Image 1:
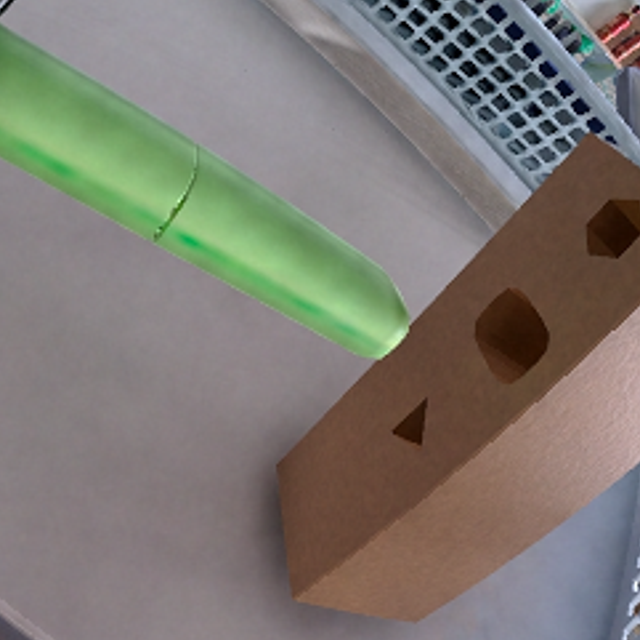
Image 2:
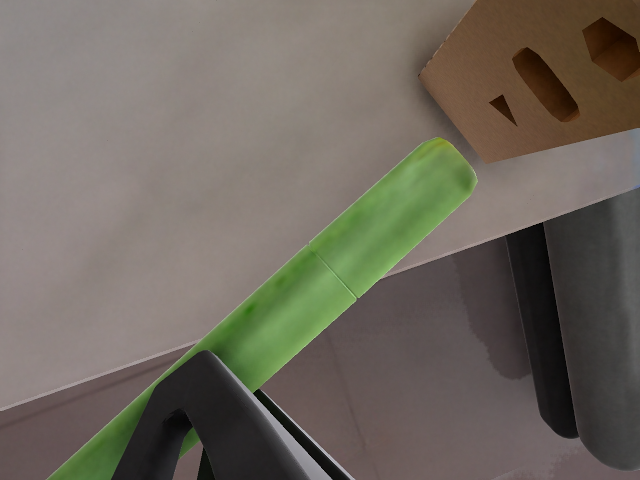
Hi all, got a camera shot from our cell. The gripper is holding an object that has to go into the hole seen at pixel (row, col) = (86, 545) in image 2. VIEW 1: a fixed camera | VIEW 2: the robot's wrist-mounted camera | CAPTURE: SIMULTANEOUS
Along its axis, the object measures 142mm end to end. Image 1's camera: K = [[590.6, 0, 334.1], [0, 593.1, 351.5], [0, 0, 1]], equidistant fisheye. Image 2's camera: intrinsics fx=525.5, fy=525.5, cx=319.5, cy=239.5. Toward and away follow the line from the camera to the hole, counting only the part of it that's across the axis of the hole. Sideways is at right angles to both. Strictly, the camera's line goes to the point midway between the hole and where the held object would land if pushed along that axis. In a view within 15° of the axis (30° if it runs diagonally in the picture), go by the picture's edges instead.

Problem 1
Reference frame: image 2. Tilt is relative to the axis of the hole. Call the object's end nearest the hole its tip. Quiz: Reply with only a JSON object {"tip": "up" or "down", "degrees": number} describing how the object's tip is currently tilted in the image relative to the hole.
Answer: {"tip": "up", "degrees": 2.8}
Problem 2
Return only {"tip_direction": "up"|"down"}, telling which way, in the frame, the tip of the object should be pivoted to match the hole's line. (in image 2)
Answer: {"tip_direction": "down"}
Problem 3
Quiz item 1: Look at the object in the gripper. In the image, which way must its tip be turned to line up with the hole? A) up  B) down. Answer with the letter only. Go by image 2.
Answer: B
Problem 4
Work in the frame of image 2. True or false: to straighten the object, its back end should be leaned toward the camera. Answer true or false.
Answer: false
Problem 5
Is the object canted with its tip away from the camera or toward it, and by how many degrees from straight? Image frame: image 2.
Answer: Tip away from the camera, 3.3°
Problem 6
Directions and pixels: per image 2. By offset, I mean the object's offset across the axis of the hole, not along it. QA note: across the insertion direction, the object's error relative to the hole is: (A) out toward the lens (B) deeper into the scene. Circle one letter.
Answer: B
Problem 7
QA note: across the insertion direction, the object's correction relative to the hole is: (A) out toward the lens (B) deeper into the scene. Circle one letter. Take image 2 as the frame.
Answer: A
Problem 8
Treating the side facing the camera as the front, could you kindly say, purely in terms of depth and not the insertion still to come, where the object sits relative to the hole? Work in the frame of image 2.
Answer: Behind it
